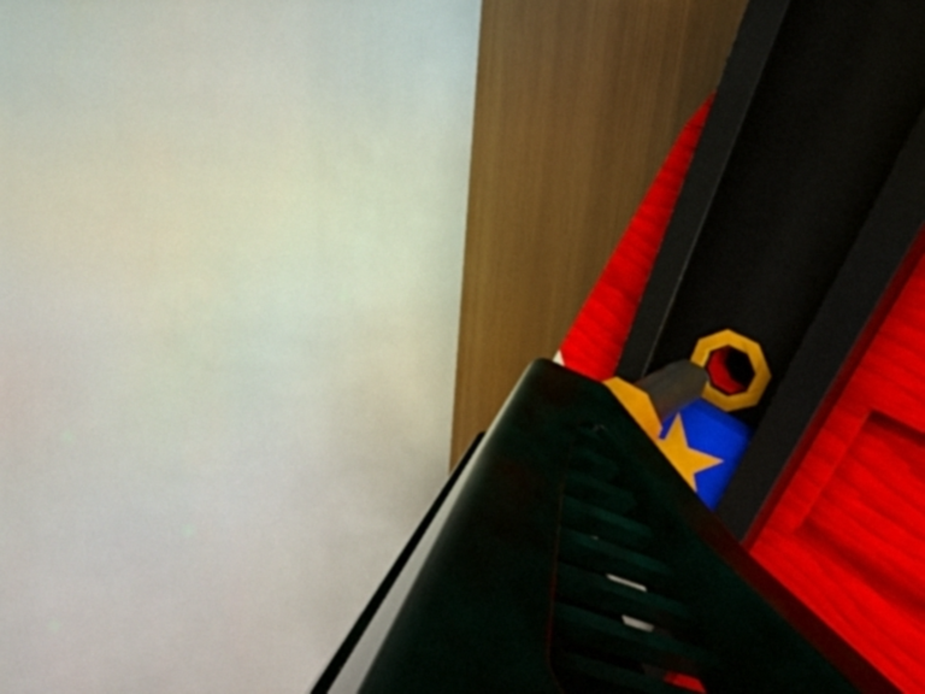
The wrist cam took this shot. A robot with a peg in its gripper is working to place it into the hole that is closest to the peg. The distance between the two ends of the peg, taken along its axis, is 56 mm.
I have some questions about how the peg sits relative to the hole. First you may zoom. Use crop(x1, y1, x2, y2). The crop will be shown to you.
crop(590, 260, 820, 490)
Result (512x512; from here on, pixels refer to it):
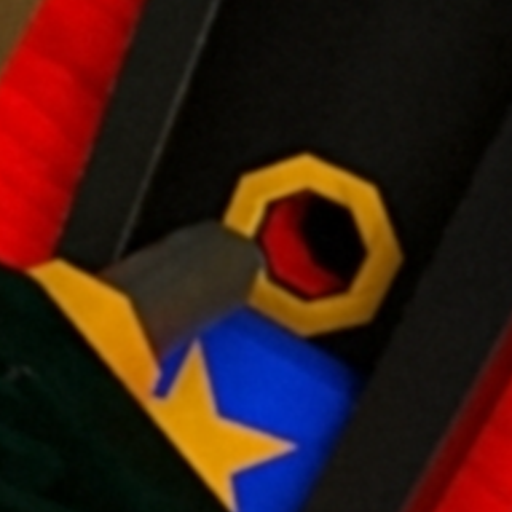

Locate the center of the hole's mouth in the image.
(304, 246)

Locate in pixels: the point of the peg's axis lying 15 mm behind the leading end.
(153, 302)

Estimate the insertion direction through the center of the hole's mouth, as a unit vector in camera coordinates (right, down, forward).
[0.79, -0.12, 0.60]

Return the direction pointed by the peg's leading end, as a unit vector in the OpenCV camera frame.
[0.73, -0.24, 0.64]

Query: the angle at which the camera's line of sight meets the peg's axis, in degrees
30.6

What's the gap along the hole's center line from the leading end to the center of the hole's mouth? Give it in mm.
9.5 mm

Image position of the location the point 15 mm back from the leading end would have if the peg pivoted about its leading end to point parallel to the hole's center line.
(141, 283)

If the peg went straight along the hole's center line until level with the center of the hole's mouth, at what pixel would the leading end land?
(272, 244)

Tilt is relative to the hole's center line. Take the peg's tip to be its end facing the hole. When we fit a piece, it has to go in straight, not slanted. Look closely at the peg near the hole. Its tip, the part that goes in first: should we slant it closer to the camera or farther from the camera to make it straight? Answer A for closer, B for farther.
A

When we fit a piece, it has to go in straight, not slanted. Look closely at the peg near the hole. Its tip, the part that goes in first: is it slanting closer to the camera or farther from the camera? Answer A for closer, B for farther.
B

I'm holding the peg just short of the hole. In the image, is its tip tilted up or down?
Up

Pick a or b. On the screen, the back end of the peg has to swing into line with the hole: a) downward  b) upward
b

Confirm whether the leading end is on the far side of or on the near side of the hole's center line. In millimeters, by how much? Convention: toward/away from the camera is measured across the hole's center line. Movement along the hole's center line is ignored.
3.2 mm to the far side

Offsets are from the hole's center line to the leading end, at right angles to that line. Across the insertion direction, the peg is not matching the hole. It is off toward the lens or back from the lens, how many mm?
Back from the lens, 3.2 mm.

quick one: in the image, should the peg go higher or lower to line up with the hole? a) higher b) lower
b

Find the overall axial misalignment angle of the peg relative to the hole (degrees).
8.0
